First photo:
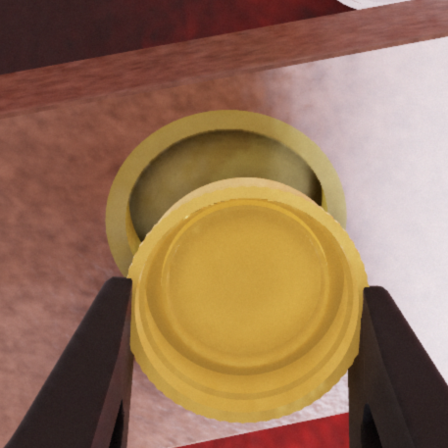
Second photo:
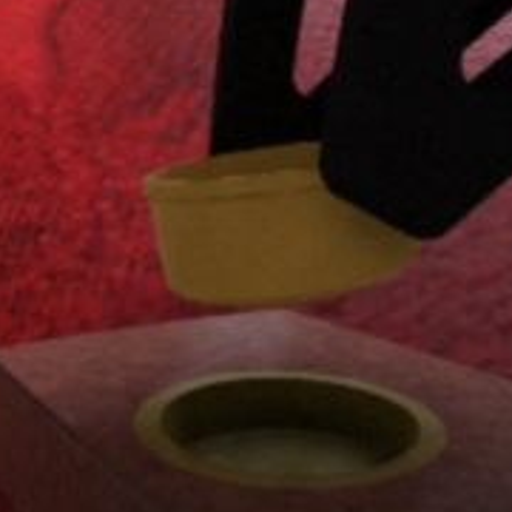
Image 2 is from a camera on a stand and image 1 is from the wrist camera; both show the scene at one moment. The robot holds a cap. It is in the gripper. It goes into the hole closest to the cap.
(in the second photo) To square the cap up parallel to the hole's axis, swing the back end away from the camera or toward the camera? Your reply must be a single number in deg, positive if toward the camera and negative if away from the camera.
-7.7
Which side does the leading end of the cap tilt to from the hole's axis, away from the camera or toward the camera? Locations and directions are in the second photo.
away
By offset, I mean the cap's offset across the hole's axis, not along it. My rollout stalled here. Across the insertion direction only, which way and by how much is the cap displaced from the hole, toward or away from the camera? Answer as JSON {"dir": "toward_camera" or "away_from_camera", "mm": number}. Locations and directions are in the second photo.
{"dir": "away_from_camera", "mm": 1.6}
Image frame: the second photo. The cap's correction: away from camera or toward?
Toward the camera.
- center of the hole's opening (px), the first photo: (228, 223)
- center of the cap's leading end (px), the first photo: (245, 278)
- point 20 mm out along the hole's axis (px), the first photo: (232, 286)
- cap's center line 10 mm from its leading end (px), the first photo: (247, 300)
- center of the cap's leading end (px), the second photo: (292, 266)
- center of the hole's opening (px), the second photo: (290, 417)
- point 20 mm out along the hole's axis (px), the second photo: (303, 252)
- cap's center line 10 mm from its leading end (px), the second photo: (284, 182)
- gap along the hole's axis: 18.1 mm
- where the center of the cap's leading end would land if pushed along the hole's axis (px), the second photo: (281, 412)
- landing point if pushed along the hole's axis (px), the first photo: (240, 221)
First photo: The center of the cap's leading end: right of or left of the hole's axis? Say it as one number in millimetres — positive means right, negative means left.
2.0
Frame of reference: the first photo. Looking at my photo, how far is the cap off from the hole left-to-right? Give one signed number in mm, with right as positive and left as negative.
+2.0 mm
